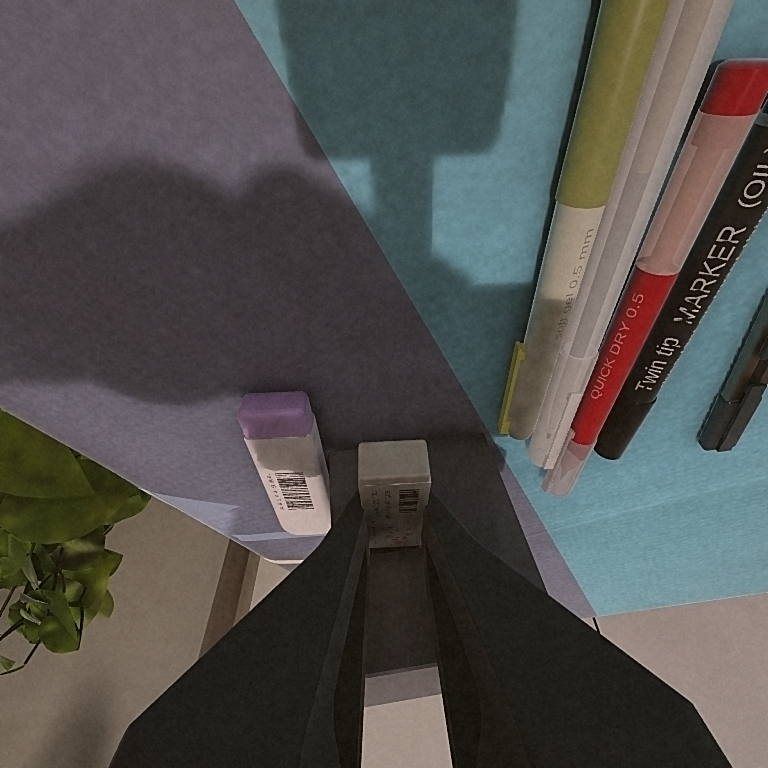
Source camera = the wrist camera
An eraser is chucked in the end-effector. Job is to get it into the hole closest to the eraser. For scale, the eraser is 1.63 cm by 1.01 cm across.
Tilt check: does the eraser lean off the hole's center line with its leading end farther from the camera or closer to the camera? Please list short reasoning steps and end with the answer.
If it were straight, the eraser would be seen about 25° from end-on
It's seen about 18° from end-on
Its rear end leans 25 - 18 = 7° closer to the camera, so its leading end points farther from the camera
So: farther
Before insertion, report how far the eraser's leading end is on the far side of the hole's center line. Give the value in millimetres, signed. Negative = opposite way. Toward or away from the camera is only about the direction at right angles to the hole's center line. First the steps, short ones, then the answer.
Leading end at (393, 532), hole at (395, 531)
Gap along the axis ≈ 3.5 mm
Pushed straight in, it lands at (393, 537)
Its miss has a component of 6.1 px closer to the camera
Scale that way ≈ 2.93 px/mm
Offset = 6.1 / 2.93 = 2.1 mm
So: -2.1
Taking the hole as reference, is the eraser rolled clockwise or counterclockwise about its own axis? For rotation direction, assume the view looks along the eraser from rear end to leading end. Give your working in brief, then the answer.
Across its leading end, its midline runs from (369, 533) to (417, 531)
Matched to the hole, that would run from (369, 536) to (417, 529)
So it's rolled about 5° clockwise
So: clockwise
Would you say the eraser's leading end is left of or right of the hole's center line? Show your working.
Leading end at (393, 532), hole at (395, 531)
Gap along the axis ≈ 3.5 mm
Pushed straight in, it lands at (393, 537)
Its miss has a component of 2.1 px left
Scale that way ≈ 3.02 px/mm
Offset = 2.1 / 3.02 = 0.7 mm
So: left
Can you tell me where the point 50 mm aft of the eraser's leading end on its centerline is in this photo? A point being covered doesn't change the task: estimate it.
(393, 460)
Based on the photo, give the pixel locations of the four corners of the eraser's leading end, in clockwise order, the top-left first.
(369, 519), (416, 516), (419, 546), (369, 549)
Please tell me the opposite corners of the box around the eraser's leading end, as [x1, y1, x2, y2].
[369, 516, 419, 549]
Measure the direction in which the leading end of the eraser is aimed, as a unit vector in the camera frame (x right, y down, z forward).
[0.02, 0.62, 0.79]
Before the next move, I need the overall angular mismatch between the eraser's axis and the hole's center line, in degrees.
8°
